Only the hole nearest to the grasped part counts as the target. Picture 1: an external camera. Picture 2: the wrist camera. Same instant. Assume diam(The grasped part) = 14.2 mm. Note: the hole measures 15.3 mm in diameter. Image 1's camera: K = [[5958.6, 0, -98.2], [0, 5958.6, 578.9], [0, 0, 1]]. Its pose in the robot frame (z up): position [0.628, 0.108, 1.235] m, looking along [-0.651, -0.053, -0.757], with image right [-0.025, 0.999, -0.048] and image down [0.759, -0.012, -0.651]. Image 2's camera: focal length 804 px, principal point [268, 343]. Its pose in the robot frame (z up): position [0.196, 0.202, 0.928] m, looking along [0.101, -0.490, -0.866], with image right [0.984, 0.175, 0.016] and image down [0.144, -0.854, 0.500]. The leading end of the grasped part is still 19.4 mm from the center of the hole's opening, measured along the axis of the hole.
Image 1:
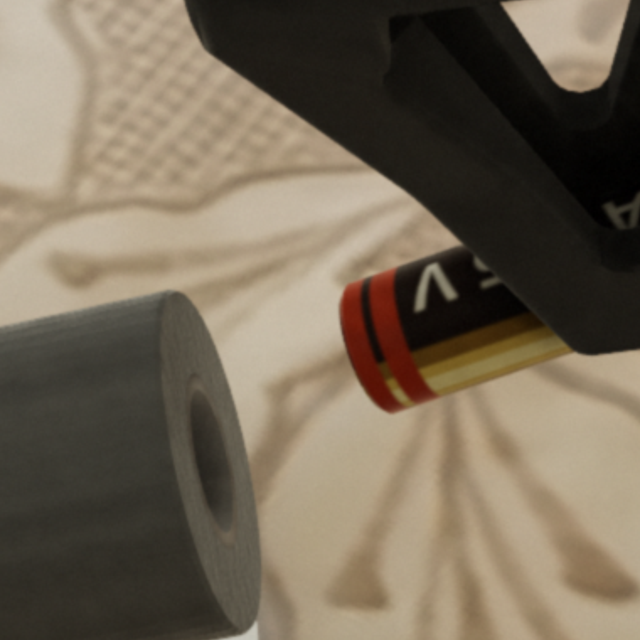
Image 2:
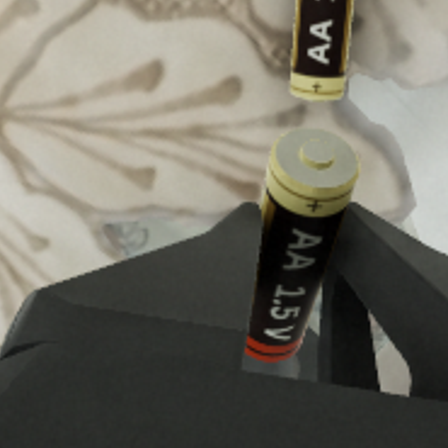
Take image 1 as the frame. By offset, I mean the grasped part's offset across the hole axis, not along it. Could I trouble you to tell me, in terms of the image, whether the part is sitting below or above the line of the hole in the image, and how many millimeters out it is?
Above, 8 mm
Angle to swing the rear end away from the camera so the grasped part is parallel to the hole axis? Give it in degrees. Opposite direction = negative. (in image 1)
7
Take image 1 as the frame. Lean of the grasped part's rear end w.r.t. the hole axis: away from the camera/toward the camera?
Toward
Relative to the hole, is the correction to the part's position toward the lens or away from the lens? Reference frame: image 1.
Away from the lens
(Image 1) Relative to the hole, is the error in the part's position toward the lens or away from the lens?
Toward the lens
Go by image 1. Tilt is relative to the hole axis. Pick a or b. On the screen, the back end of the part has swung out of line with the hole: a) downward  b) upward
b
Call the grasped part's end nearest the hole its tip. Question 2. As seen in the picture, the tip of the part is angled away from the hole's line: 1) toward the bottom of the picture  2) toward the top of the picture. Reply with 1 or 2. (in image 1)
1
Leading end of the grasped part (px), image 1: [364, 351]
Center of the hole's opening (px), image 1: [211, 461]
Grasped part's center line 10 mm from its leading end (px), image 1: [453, 320]
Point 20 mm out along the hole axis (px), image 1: [397, 422]
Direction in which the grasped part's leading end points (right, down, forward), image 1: [-0.88, 0.30, 0.37]
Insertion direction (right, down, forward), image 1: [-0.94, 0.20, 0.26]
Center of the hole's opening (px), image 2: [259, 362]
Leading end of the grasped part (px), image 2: [267, 334]
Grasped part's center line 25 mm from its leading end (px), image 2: [289, 256]
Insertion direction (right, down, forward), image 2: [-0.17, 0.68, 0.71]
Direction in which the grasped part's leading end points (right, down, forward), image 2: [-0.16, 0.55, 0.82]
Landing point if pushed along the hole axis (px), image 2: [252, 395]
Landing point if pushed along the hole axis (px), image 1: [183, 389]
